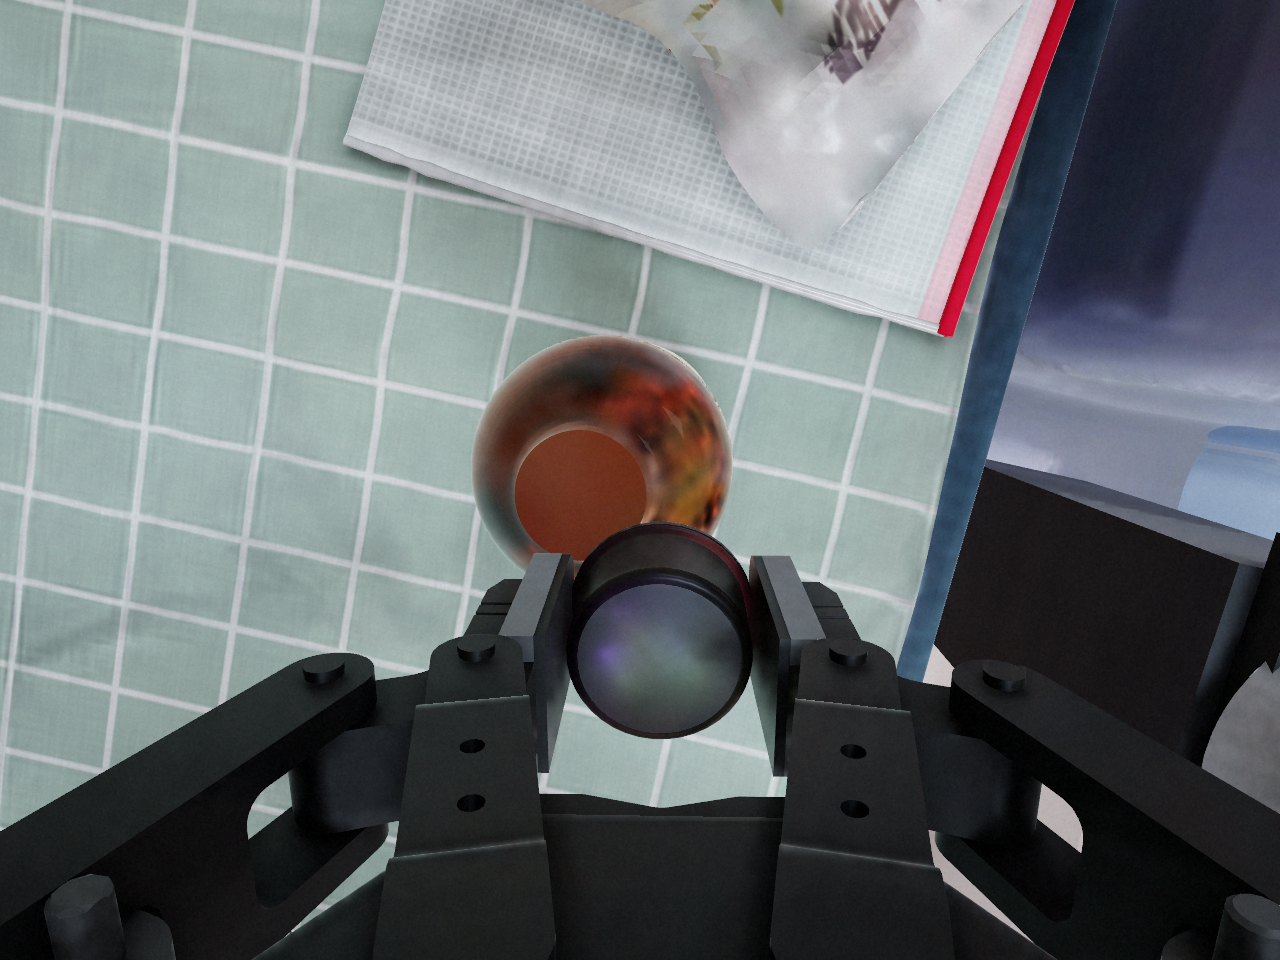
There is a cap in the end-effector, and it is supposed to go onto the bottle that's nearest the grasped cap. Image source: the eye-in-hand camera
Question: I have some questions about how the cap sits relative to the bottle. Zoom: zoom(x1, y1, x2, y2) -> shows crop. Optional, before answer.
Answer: zoom(420, 390, 900, 870)
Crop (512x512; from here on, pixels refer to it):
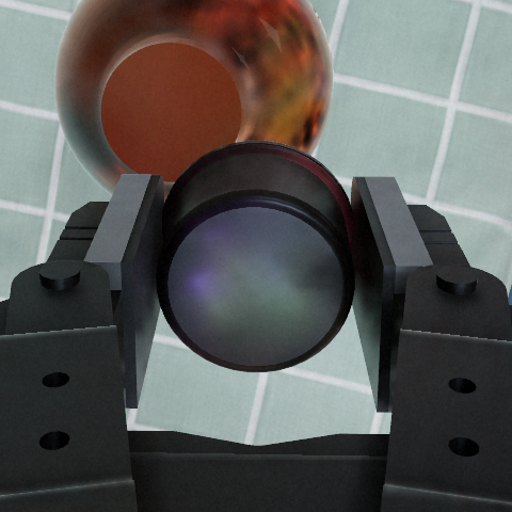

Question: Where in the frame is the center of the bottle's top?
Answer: [170, 113]

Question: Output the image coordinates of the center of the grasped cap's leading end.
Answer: [257, 232]

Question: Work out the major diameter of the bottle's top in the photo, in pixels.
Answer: 142 px

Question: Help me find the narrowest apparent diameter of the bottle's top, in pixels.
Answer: 138 px

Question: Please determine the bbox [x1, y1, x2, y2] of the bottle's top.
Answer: [99, 42, 241, 182]

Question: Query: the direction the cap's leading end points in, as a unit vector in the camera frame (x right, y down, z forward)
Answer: [0.04, -0.26, 0.96]

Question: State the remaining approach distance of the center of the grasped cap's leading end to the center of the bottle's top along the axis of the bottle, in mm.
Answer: Unclear when looking along the axis: roughly 0 to 18 mm. A side view would help.

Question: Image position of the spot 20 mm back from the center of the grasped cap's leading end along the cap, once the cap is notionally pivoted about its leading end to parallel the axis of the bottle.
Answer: [253, 270]

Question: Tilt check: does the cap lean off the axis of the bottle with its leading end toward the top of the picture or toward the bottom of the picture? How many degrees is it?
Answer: up, 7°

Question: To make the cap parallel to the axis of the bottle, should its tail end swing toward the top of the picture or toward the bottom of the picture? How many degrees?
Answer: up, 7°

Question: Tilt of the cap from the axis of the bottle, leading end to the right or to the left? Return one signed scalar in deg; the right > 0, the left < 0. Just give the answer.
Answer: -1

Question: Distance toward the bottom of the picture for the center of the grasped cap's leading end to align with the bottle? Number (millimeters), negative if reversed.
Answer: -18.4

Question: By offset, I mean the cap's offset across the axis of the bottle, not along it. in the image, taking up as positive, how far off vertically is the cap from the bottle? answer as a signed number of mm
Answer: -18.4 mm

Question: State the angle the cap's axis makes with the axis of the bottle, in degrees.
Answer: 7°
